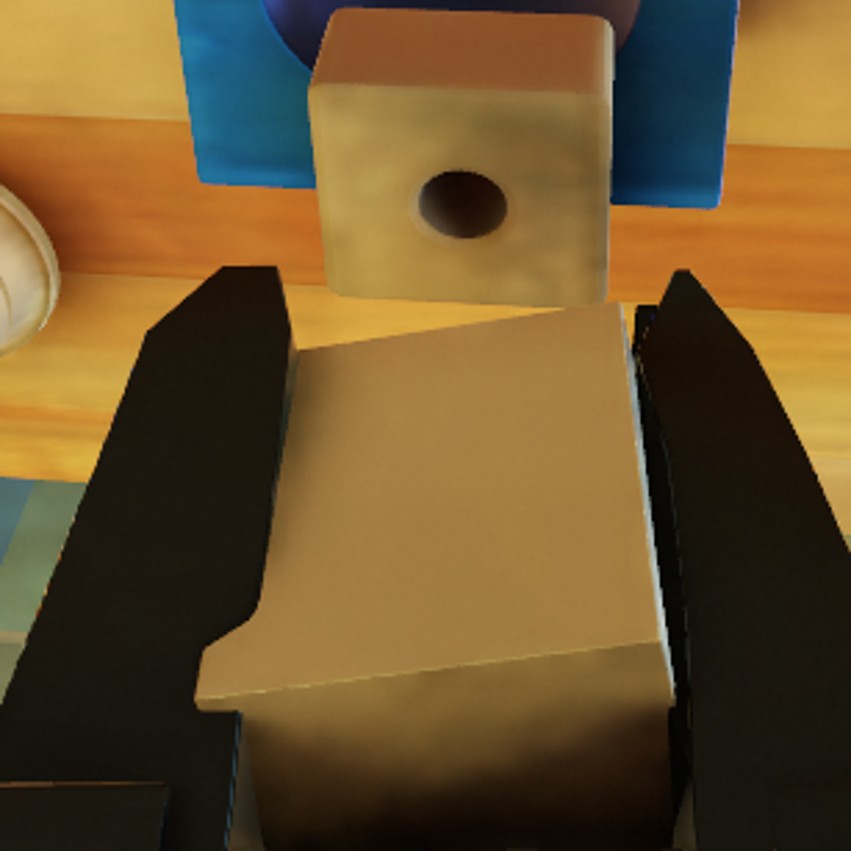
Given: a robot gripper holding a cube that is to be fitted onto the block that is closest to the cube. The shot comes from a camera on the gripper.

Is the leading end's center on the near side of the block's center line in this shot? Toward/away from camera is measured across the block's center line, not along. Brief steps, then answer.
Leading end at [471, 453], block at [460, 205]
Gap along the axis ≈ 31.2 mm
Pushed straight on, it lands at [500, 194]
Its miss has a component of 16.3 px to the near side
Scale that way ≈ 7.43 px/mm
Offset = 16.3 / 7.43 = 2.2 mm
Answer: Yes

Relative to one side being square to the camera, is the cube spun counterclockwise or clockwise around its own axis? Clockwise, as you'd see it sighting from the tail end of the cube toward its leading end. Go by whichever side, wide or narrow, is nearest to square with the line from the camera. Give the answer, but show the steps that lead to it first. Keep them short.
Across its leading end, its midline runs from [299, 478] to [648, 428]
Square to the camera, that would run from [293, 452] to [650, 454]
So it's rolled about 12° counterclockwise
Answer: Counterclockwise

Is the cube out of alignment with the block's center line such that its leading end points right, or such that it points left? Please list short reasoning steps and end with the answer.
Leading end at [471, 453]
20 mm back along its center line: [471, 682]
If it were straight, that would be at [445, 688]
The difference has a component of 25.2 px right
At about 14.13 px/mm, that's 25.2 / 14.13 = 1.8 mm
Its tail end leans asin(1.8 / 20) = 5° that way, so its leading end points left
Answer: Left

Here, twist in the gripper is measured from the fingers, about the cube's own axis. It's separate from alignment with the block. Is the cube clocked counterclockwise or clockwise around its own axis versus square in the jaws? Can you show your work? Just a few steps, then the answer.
Across its leading end, its midline runs from [299, 478] to [648, 428]
Square in the fingers, that would run from [293, 455] to [650, 451]
So it's rolled about 11° counterclockwise
Answer: Counterclockwise

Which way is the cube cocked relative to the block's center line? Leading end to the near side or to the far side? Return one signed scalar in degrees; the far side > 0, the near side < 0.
3

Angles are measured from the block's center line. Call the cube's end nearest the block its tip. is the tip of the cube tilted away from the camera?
yes

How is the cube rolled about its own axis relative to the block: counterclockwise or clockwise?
Counterclockwise
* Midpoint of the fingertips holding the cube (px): [465, 341]
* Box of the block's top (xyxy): [302, 85, 613, 317]
